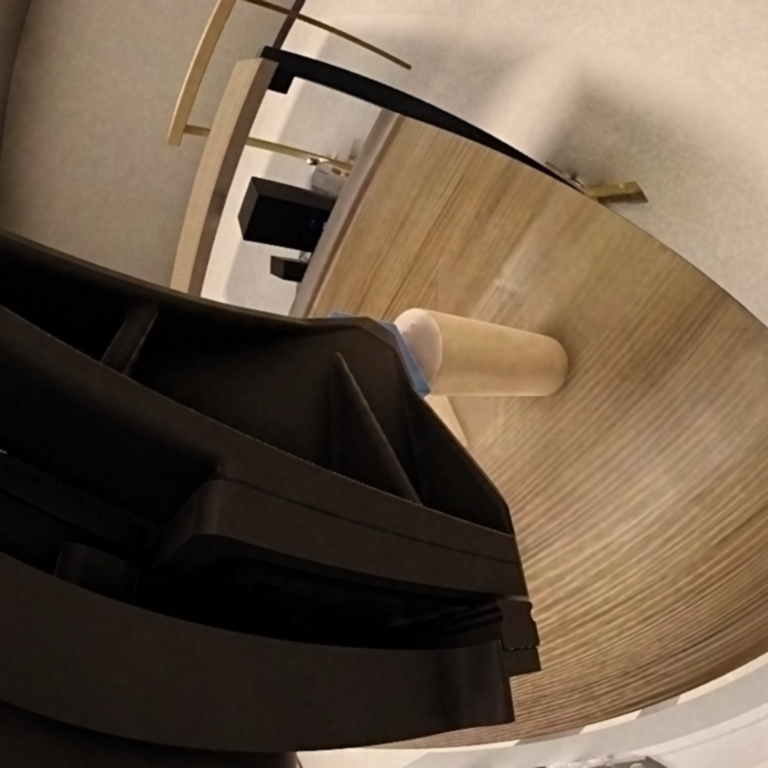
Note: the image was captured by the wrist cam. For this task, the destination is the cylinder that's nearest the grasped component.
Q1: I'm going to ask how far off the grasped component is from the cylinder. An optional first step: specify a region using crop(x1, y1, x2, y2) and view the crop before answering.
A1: crop(260, 290, 470, 500)
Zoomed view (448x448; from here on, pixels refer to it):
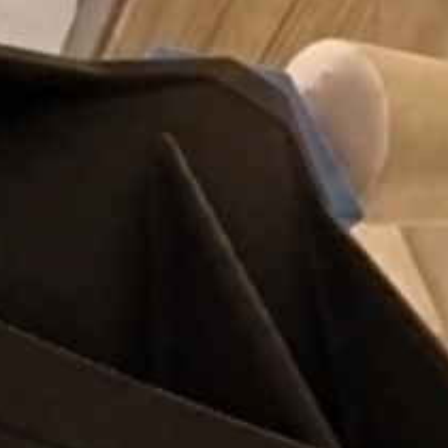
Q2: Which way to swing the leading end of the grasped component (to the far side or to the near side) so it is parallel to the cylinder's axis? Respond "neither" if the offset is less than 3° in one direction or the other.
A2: Near side
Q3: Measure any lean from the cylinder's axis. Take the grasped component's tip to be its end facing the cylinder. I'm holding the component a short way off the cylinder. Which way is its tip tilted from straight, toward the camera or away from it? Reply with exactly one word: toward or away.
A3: away
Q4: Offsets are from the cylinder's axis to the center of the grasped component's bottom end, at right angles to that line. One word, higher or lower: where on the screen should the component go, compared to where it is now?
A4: higher
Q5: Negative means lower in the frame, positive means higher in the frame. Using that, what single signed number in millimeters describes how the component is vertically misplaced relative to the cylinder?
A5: -11 mm
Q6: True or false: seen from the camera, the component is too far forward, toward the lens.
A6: False
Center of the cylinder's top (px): [319, 130]
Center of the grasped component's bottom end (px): [260, 193]
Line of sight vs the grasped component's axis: 38°
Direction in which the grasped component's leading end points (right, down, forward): [0.61, 0.01, 0.79]
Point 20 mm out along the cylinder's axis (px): [214, 120]
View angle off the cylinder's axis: 50°
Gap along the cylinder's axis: 8 mm
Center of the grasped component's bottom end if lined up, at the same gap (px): [282, 127]
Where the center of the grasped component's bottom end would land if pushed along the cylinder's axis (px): [297, 194]
